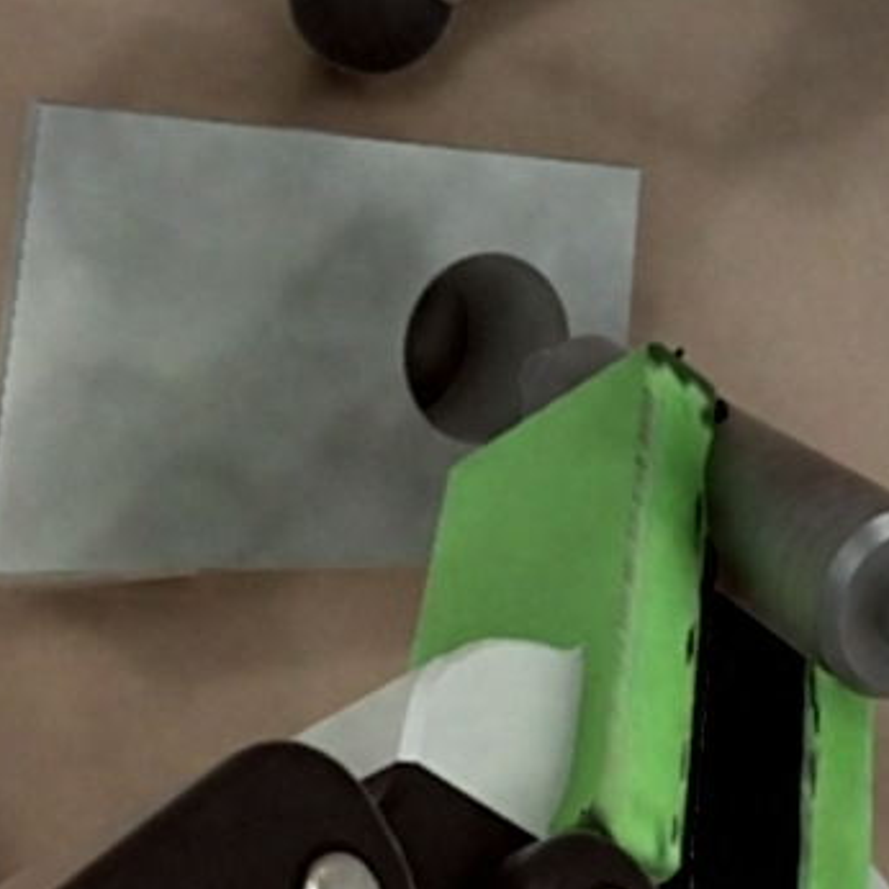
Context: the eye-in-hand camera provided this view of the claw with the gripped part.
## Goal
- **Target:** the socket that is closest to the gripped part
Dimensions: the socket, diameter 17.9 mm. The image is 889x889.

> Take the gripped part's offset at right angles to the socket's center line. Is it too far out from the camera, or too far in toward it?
Too far out from the camera, 2 mm.
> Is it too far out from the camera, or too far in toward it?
Too far out from the camera, 2 mm.
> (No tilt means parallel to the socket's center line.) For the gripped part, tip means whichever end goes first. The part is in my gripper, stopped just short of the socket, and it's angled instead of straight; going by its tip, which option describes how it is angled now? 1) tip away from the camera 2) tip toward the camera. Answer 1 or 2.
1
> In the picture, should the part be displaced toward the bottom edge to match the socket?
No
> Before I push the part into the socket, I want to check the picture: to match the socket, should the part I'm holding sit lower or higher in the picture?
higher
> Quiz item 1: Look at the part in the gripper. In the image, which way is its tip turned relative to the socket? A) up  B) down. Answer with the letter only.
A
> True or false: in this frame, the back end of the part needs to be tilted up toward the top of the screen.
True
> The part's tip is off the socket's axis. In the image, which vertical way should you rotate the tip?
Down
